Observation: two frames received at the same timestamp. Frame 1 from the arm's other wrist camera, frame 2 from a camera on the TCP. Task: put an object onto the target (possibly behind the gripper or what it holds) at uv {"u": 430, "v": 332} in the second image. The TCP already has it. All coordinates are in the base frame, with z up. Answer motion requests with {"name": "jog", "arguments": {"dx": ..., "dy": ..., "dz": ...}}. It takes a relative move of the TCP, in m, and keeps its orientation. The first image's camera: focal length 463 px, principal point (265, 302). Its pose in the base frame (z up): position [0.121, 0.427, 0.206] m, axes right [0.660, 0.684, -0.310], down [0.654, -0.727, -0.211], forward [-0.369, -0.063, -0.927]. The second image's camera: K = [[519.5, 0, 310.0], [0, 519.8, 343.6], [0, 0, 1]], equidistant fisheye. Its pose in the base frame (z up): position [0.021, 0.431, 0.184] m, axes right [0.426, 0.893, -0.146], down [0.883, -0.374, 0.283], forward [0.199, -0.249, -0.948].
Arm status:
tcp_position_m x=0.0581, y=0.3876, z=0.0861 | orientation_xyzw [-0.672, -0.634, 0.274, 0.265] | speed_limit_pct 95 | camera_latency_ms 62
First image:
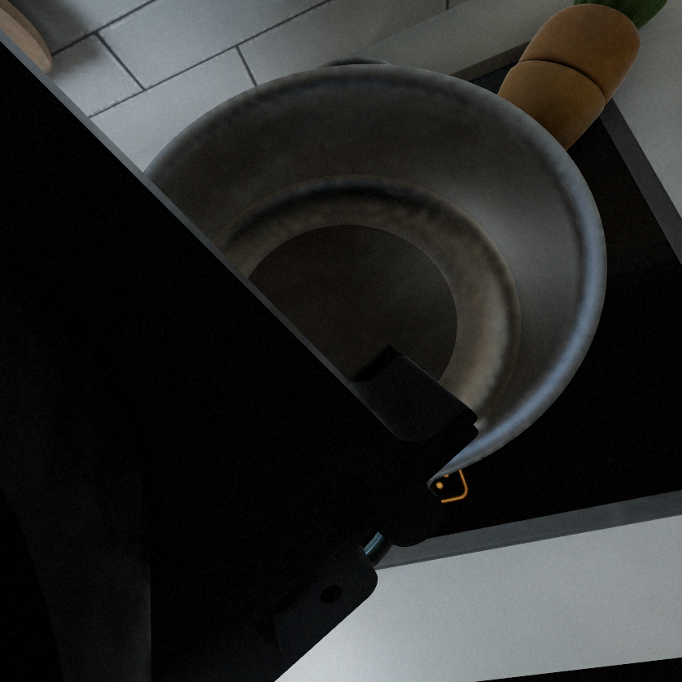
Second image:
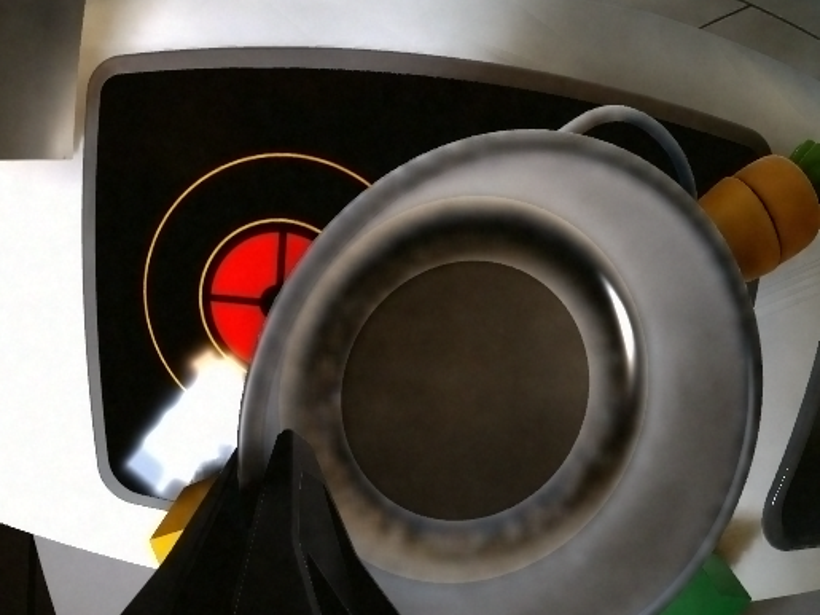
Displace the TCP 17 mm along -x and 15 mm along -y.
{"name": "jog", "arguments": {"dx": -0.0170, "dy": -0.0150, "dz": 0.0000}}
